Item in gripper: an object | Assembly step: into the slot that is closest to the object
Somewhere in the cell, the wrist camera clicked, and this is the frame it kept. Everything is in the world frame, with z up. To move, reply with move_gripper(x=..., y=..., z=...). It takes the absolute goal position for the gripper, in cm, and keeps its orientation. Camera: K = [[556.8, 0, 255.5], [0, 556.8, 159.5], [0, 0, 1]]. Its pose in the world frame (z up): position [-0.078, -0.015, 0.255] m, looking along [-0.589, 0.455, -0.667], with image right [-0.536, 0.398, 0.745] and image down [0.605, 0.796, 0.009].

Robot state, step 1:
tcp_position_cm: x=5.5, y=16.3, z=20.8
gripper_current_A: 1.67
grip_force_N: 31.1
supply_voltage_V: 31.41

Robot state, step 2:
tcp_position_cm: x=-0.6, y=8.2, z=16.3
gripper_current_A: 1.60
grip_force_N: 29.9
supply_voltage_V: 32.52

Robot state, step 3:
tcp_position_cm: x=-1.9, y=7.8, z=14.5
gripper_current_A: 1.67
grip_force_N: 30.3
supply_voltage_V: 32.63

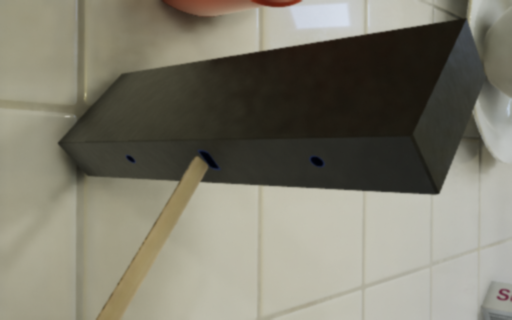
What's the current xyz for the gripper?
x=-1.9, y=7.8, z=14.5
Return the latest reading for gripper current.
1.67 A
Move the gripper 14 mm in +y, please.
move_gripper(x=-1.9, y=9.2, z=14.5)
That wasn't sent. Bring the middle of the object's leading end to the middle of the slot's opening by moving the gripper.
move_gripper(x=-2.2, y=8.0, z=14.5)
